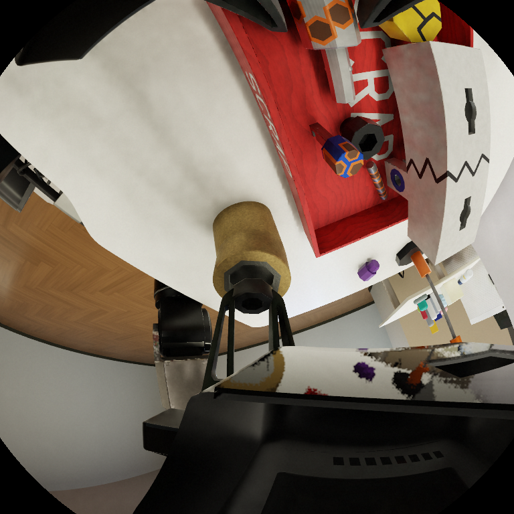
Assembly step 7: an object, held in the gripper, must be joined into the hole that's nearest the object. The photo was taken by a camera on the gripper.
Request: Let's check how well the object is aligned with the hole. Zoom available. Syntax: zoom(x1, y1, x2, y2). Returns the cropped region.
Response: zoom(210, 230, 310, 330)
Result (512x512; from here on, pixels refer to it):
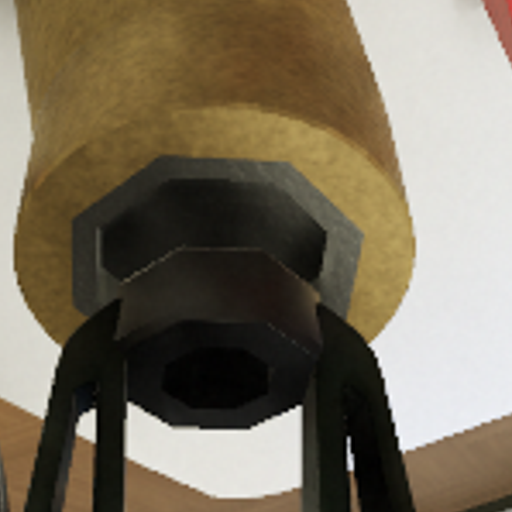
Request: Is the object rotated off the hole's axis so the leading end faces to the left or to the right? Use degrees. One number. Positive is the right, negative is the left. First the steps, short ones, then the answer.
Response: Leading end at (215, 307)
10 mm back along its center line: (217, 373)
If it were straight, that would be at (216, 367)
The difference has a component of 0.4 px to the right
At about 8.43 px/mm, that's 0.4 / 8.43 = 0.0 mm
Its tail end leans asin(0.0 / 10) = 0° that way
Answer: 0
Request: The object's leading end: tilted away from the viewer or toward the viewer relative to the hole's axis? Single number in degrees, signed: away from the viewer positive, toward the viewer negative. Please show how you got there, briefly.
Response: Leading end at (215, 307)
10 mm back along its center line: (217, 373)
If it were straight, that would be at (216, 367)
The difference has a component of 6.5 px away from the viewer
At about 5.58 px/mm, that's 6.5 / 5.58 = 1.2 mm
Its tail end leans asin(1.2 / 10) = 7° that way, so its leading end points toward the viewer
Answer: -7
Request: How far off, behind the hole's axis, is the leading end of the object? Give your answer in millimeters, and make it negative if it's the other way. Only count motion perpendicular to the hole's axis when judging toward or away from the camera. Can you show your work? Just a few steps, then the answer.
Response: Leading end at (215, 307), hole at (214, 271)
Gap along the axis ≈ 4.4 mm
Pushed straight in, it lands at (215, 283)
Its miss has a component of 11.3 px away from the viewer
Scale that way ≈ 5.7 px/mm
Offset = 11.3 / 5.7 = 2.0 mm
Answer: 2.0
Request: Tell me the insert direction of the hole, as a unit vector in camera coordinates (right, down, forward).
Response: [-0.03, -0.59, 0.81]
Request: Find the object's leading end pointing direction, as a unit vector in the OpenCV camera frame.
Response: [-0.03, -0.68, 0.73]
